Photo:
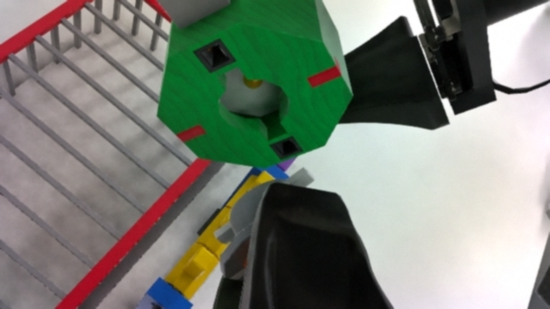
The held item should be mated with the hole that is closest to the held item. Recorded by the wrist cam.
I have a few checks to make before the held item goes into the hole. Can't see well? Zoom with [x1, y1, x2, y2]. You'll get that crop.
[110, 29, 390, 309]
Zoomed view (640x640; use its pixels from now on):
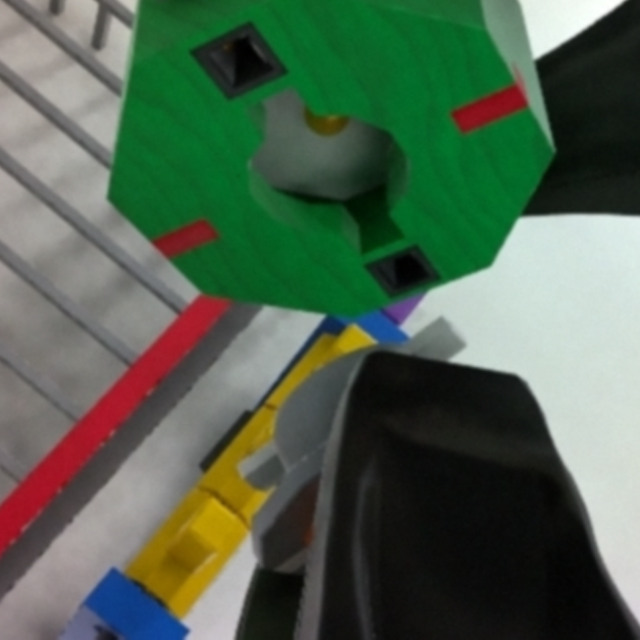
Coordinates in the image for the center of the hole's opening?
[329, 177]
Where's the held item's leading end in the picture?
[344, 390]
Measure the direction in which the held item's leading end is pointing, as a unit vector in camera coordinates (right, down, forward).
[-0.47, -0.75, 0.47]
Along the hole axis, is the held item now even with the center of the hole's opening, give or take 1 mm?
no
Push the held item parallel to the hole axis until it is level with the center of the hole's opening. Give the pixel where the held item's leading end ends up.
[334, 186]
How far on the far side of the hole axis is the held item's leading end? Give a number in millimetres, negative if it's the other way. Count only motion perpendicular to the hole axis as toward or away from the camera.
2
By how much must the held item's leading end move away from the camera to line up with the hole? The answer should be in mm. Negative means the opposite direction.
-2
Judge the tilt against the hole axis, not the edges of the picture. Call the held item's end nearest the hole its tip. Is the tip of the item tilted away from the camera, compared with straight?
No
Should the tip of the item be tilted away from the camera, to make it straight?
Yes
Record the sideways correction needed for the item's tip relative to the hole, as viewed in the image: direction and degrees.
Right, 25°
